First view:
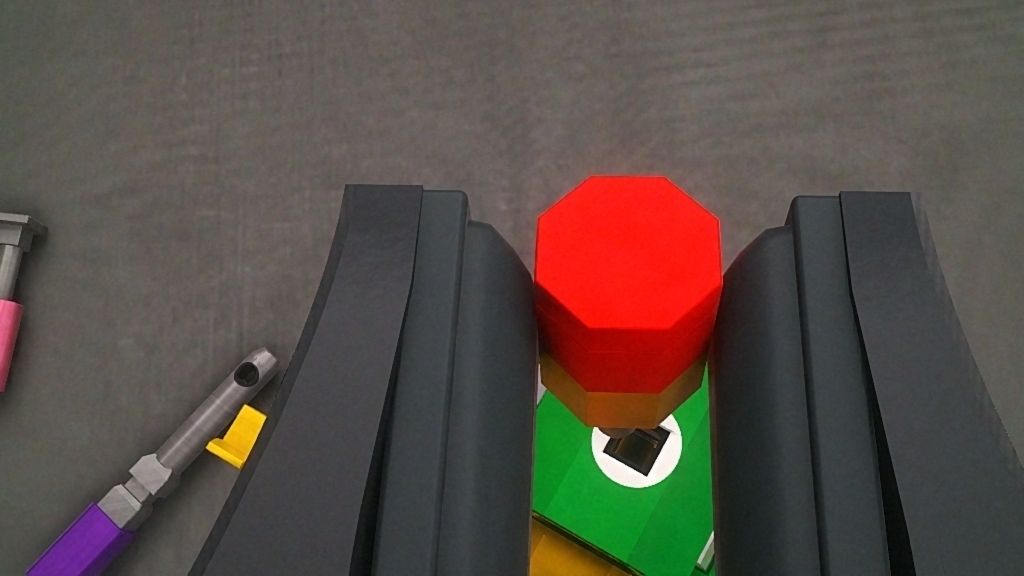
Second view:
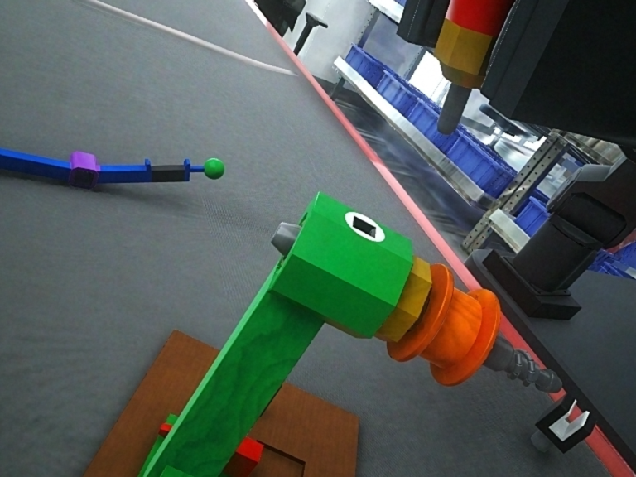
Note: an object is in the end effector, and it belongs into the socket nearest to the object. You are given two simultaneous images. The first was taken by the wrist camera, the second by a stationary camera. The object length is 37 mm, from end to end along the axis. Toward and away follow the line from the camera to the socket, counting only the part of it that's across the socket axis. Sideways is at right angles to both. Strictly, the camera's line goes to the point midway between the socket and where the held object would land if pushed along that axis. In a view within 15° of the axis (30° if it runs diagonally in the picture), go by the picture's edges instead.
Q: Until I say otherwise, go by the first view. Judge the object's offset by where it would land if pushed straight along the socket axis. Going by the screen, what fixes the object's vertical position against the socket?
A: Bring it higher
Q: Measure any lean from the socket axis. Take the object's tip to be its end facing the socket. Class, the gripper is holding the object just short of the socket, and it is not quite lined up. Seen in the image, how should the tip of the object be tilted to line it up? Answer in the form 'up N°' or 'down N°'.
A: up 17.0°
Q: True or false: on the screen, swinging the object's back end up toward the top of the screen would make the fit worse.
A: True
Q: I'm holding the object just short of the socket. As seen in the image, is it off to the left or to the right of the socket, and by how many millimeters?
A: To the left, 4 mm
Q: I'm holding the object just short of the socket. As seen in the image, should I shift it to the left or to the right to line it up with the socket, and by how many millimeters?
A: To the right, 4 mm
